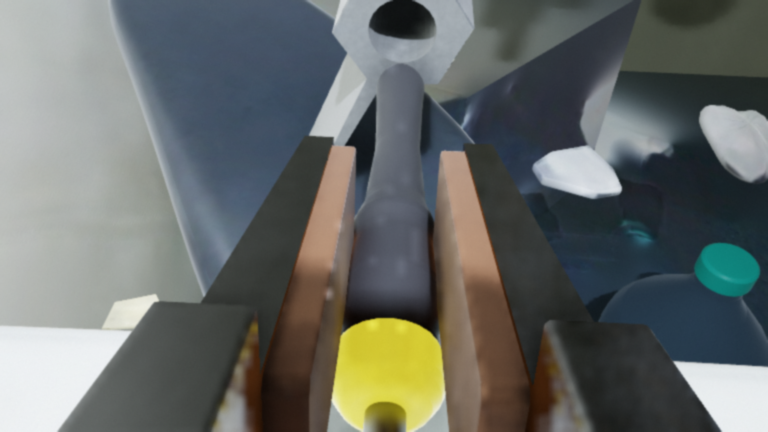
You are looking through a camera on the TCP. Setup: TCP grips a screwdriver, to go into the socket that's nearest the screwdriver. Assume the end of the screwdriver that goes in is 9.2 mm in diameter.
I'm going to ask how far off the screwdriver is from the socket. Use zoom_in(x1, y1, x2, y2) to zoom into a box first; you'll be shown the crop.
zoom_in(290, 0, 570, 280)
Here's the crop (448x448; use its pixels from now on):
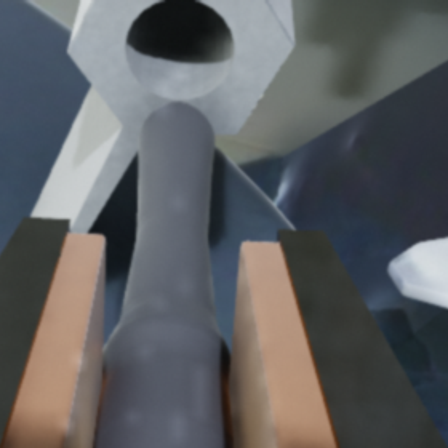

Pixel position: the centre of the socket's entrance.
(179, 51)

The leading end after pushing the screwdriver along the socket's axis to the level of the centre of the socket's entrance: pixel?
(178, 116)

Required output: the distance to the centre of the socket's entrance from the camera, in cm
12.7 cm

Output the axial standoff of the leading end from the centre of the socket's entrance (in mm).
1.7 mm

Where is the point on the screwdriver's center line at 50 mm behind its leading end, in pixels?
(165, 386)

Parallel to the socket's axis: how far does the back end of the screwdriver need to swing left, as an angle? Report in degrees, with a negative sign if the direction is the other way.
+1

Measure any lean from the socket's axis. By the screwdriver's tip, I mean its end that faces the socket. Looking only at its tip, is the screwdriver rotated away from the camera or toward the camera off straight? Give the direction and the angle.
Away from the camera, 4°

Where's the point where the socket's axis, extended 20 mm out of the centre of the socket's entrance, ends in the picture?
(171, 140)

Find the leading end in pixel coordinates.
(177, 123)

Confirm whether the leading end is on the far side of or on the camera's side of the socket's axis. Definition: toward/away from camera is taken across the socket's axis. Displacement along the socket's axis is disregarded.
far side

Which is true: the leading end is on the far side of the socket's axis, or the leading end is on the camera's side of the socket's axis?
far side

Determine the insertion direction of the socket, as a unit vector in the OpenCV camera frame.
[0.06, -0.68, 0.73]

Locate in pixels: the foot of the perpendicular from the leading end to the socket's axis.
(179, 57)

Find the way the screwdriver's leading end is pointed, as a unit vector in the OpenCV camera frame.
[0.04, -0.62, 0.78]
